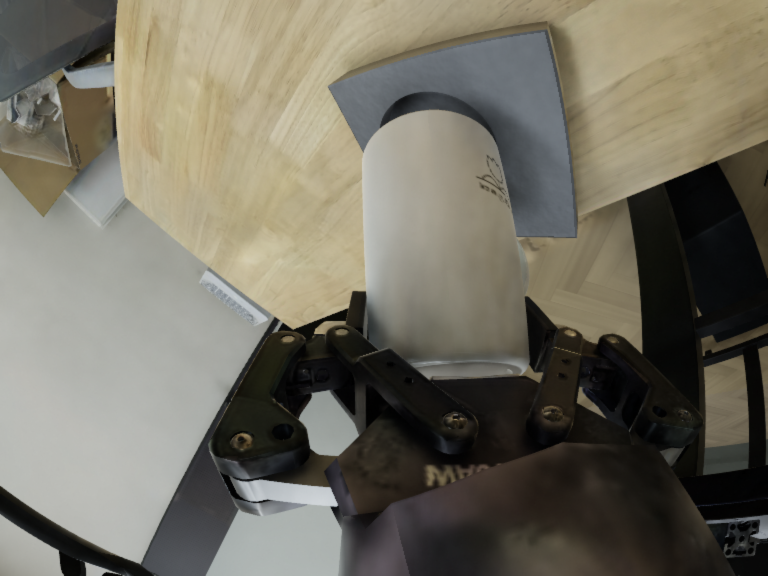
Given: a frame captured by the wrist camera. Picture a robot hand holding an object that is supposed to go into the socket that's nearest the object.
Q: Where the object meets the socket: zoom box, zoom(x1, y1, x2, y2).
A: zoom(150, 0, 620, 470)
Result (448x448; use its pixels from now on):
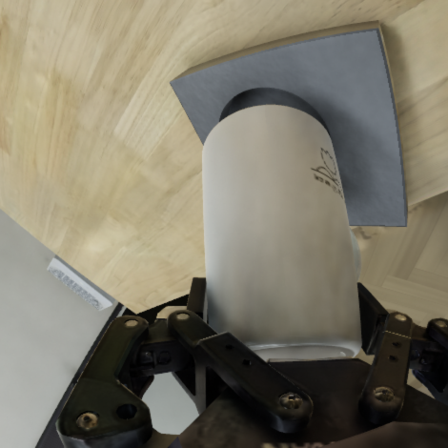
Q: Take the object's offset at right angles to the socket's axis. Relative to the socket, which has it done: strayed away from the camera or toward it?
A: toward
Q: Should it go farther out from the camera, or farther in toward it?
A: Farther out from the camera, 10.6 mm.
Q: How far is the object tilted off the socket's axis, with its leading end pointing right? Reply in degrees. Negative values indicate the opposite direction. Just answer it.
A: -24
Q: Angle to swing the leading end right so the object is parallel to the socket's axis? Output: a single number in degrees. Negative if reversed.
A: 24
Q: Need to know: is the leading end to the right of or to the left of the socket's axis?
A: right
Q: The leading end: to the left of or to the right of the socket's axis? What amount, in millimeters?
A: right, 2.4 mm
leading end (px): (267, 157)
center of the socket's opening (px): (272, 141)
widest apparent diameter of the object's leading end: 130 px
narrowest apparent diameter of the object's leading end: 94 px
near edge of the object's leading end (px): (296, 107)
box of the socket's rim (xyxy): [218, 87, 331, 188]
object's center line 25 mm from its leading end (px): (271, 185)
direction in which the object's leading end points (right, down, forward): [0.00, -0.89, 0.45]
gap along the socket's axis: 33.4 mm
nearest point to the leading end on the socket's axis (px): (258, 166)
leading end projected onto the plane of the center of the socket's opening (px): (281, 133)
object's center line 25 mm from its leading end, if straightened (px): (255, 179)
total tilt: 24°
